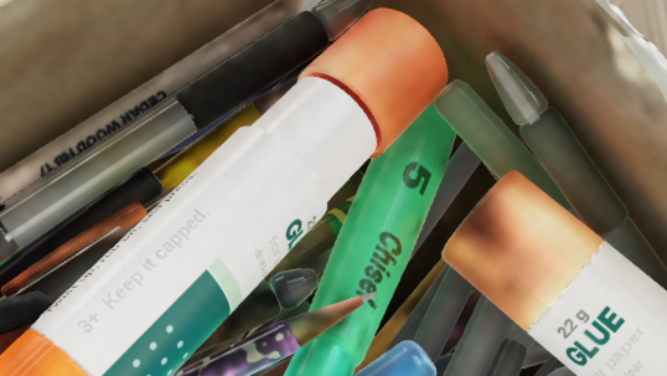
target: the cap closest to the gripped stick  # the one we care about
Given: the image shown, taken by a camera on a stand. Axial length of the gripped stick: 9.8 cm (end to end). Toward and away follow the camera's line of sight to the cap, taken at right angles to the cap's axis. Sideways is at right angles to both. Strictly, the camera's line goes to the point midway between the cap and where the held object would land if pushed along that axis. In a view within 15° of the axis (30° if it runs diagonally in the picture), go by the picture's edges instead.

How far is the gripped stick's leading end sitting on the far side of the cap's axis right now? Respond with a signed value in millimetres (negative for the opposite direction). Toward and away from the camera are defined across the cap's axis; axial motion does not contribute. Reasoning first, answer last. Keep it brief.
Leading end at (335, 117), cap at (340, 114)
Gap along the axis ≈ 2.2 mm
Pushed straight in, it lands at (341, 111)
Its miss has a component of 3.2 px toward the camera
Scale that way ≈ 2.09 px/mm
Offset = 3.2 / 2.09 = 1.5 mm
So: -1.5
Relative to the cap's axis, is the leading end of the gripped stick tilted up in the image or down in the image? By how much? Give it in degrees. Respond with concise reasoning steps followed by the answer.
Leading end at (335, 117)
50 mm back along its center line: (183, 270)
If it were straight, that would be at (180, 267)
The difference has a component of 3.8 px down in the image
At about 4.89 px/mm, that's 3.8 / 4.89 = 0.8 mm
Its tail end leans asin(0.8 / 50) = 1° that way, so its leading end points up in the image
So: up, 1°
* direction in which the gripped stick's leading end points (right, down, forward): [0.62, -0.64, 0.45]
